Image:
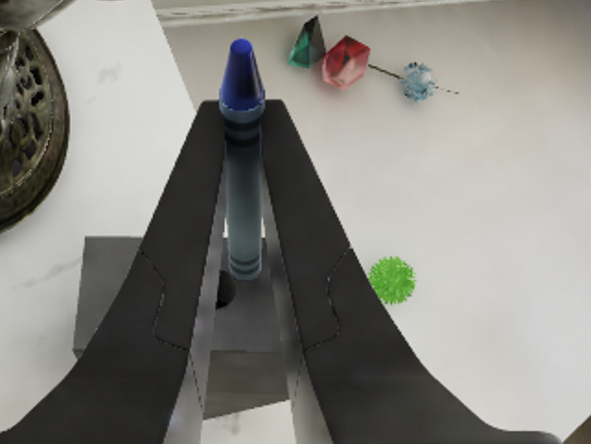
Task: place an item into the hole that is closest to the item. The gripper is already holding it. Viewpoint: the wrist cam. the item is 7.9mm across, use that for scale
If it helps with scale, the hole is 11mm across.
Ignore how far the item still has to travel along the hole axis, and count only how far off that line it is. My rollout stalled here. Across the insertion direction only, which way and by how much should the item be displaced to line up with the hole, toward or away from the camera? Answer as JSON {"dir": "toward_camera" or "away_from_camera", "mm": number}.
{"dir": "toward_camera", "mm": 2.2}
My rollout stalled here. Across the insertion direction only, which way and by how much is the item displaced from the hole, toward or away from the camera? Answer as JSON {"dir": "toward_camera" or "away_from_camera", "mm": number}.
{"dir": "away_from_camera", "mm": 2.2}
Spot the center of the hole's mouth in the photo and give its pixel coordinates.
(214,288)
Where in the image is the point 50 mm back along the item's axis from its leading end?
(243,161)
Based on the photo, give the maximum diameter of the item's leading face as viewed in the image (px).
30 px
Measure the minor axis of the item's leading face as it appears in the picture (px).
27 px
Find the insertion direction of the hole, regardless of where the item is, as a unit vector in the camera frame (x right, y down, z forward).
[0.04, 0.45, 0.89]
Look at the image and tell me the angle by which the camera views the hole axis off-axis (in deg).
24°
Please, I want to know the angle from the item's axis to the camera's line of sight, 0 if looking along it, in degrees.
25°
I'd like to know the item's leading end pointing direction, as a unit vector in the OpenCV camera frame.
[0.04, 0.45, 0.89]
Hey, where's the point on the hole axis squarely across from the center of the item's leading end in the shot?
(213,280)
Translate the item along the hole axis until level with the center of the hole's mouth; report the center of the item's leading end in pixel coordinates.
(245,278)
